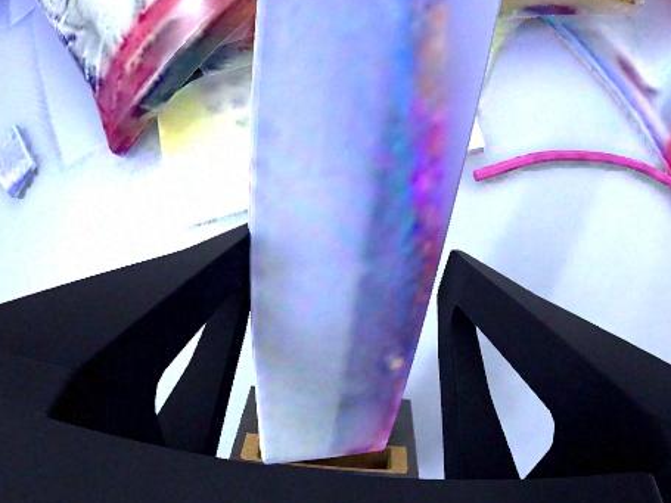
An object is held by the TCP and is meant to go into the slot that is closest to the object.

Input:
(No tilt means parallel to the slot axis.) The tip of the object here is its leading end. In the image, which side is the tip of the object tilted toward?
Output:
Left
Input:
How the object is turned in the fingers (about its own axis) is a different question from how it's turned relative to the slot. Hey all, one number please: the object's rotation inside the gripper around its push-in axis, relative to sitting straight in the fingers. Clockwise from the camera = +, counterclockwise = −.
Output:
-16°
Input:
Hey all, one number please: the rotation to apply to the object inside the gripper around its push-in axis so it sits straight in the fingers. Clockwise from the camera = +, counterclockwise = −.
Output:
16°
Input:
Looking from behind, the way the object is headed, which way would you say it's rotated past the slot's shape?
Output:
Counterclockwise.
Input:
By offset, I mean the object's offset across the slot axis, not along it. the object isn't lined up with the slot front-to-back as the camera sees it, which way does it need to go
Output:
back, away from the camera
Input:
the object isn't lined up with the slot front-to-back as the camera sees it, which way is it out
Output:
forward, toward the camera
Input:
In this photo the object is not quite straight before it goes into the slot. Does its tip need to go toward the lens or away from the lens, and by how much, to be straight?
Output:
Toward the lens, 5°
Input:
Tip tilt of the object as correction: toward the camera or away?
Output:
As correction, the tip should be tilted 5° toward the camera.
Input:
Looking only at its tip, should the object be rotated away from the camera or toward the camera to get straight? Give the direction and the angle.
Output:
Toward the camera, 5°
